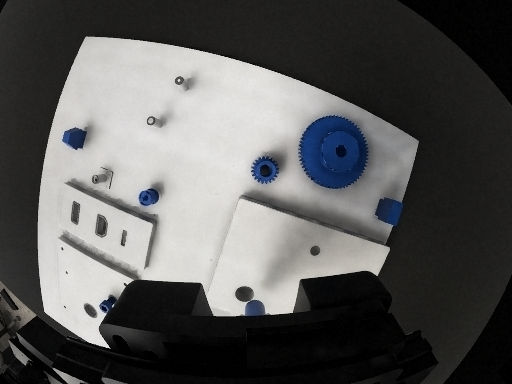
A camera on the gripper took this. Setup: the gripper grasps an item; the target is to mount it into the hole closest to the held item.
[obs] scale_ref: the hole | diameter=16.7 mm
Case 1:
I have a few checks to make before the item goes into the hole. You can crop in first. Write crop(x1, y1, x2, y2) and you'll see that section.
crop(210, 240, 310, 340)
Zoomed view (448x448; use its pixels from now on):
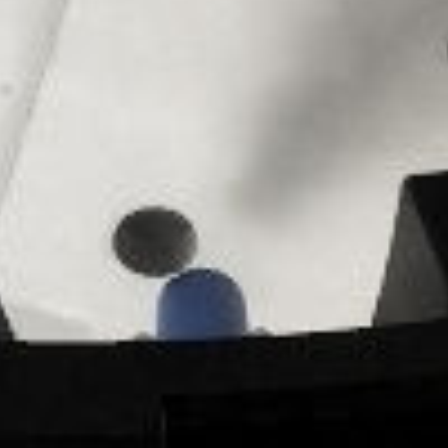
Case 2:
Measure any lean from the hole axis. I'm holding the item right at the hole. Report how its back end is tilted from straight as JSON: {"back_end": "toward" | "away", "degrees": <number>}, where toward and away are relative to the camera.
{"back_end": "toward", "degrees": 13.5}
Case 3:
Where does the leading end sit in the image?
(201, 306)
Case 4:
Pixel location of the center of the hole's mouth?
(155, 243)
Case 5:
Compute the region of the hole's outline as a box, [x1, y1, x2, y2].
[113, 207, 197, 277]
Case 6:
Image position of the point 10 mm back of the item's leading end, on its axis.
(202, 328)
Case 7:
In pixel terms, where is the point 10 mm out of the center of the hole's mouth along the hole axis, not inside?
(154, 270)
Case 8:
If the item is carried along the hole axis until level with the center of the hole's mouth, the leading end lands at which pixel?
(199, 243)
